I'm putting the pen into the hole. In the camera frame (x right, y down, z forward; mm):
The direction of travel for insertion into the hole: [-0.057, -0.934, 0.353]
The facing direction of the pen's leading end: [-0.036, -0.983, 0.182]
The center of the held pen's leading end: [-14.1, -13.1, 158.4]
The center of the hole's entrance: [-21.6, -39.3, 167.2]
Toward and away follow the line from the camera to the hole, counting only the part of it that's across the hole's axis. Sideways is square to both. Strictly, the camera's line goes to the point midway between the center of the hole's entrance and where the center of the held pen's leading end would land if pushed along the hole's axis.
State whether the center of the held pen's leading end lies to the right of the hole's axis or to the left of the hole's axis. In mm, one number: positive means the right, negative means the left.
6.0
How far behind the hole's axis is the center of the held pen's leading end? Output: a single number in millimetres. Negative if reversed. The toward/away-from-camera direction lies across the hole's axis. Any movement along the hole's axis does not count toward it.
0.4
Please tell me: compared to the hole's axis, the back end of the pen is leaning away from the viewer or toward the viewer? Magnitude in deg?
10.2° away
